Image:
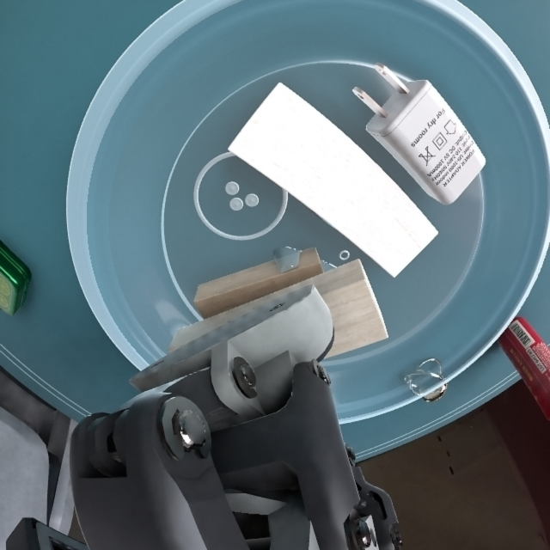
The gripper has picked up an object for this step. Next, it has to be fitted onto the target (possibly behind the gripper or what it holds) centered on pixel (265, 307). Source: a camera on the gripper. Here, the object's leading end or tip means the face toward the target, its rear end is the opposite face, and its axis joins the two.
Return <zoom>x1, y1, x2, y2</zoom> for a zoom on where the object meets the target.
<zoom>170, 170, 450, 450</zoom>
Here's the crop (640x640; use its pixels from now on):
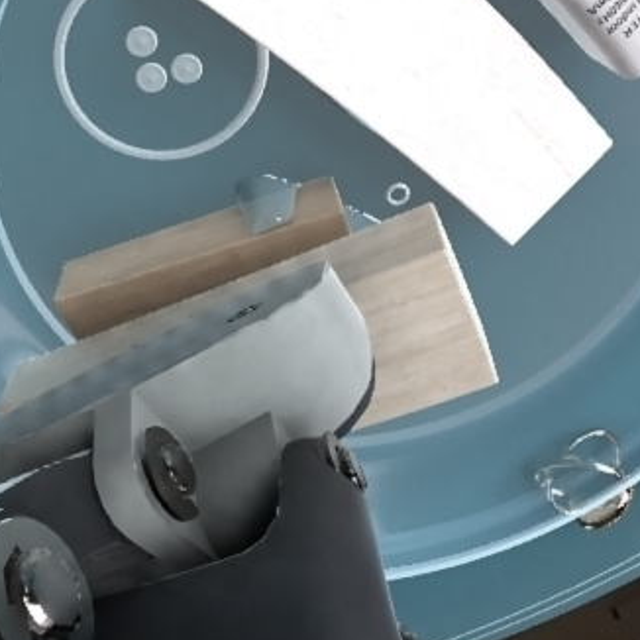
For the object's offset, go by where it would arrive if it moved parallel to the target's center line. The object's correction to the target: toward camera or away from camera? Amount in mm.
Toward camera, 2.7 mm.
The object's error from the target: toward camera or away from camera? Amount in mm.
Away from camera, 2.7 mm.
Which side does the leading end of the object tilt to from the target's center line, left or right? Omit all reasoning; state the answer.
Right
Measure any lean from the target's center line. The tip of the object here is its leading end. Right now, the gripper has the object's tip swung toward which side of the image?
Right
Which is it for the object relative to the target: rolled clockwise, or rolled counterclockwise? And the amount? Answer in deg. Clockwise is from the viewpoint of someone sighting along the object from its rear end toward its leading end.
Counterclockwise, 10°
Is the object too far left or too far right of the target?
right
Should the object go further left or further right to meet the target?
left
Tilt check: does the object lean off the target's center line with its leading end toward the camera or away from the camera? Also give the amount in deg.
Away, 1°
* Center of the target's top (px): x=217, y=314
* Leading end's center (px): x=233, y=352
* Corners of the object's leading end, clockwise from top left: x=17, y=363, x=431, y=199, x=483, y=329, x=97, y=450
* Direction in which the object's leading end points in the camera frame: [0.11, -0.52, 0.85]
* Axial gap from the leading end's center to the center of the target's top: 8.4 mm
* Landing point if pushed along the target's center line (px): x=231, y=324
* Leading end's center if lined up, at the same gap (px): x=217, y=342
